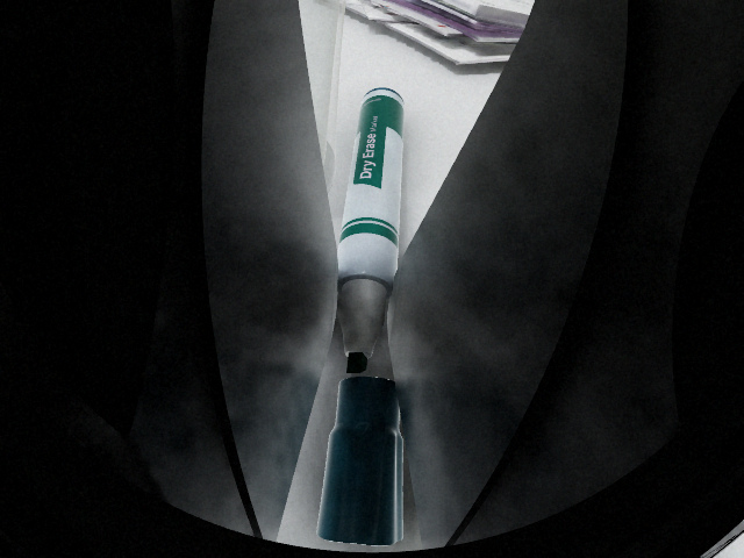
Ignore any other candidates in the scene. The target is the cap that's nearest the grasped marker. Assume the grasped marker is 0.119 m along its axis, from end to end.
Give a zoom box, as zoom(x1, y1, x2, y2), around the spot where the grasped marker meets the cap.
zoom(260, 230, 450, 420)
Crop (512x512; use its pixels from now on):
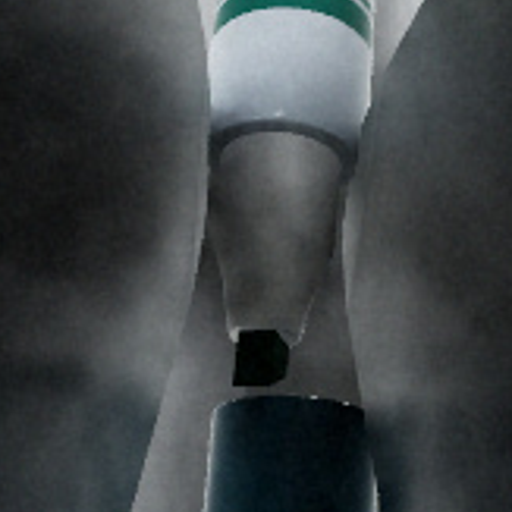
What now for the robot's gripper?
Shift the grasped marker 3 mm right. Then push it straight in.
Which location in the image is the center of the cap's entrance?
(295, 417)
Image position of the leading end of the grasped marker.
(256, 391)
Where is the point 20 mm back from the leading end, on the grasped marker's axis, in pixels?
(276, 188)
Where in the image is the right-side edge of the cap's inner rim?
(369, 422)
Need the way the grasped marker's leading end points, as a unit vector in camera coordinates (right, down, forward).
[-0.07, 0.84, -0.54]
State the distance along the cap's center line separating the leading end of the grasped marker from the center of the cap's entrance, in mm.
2
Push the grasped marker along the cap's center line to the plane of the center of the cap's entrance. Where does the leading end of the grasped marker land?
(254, 415)
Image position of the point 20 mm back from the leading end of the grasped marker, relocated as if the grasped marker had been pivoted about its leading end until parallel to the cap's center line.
(273, 188)
